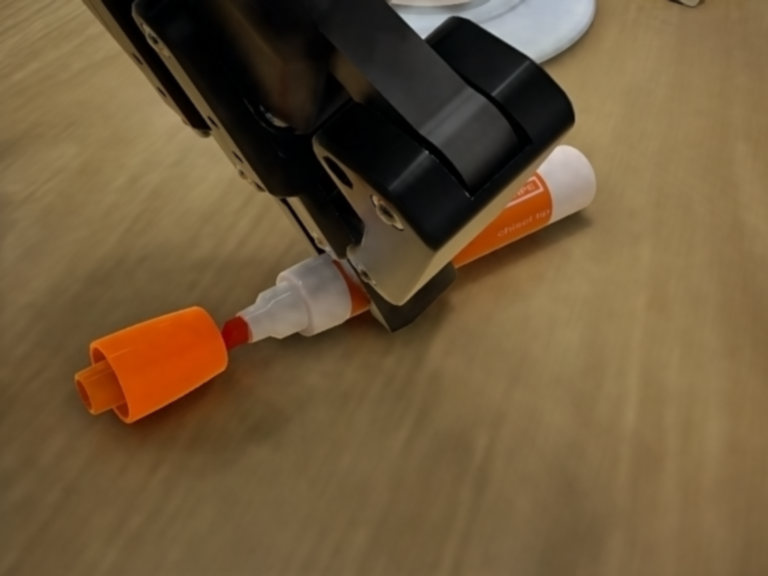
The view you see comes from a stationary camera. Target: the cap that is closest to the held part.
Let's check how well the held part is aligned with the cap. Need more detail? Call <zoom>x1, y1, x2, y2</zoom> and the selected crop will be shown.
<zoom>110, 250, 300, 440</zoom>
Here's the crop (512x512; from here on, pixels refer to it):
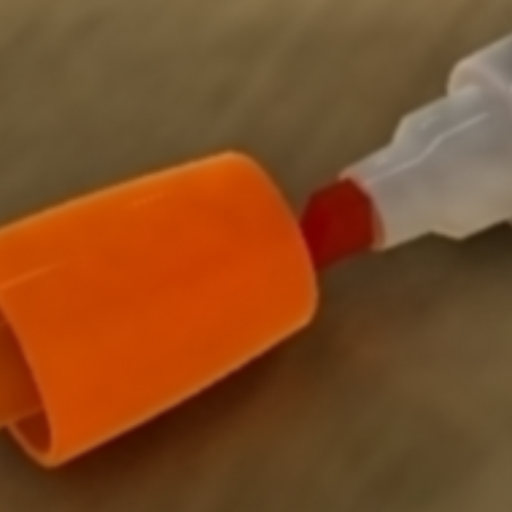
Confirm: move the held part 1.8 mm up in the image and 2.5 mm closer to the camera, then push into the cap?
Yes. It's already straight, so go ahead.
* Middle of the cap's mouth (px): (269, 237)
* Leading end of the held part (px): (298, 249)
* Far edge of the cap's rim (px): (246, 248)
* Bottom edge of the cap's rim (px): (303, 311)
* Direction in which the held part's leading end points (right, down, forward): [-0.79, 0.38, -0.48]
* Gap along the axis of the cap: 2.6 mm
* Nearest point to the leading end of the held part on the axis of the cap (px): (298, 224)
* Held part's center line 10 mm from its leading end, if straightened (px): (403, 200)
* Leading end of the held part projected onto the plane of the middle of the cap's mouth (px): (270, 261)
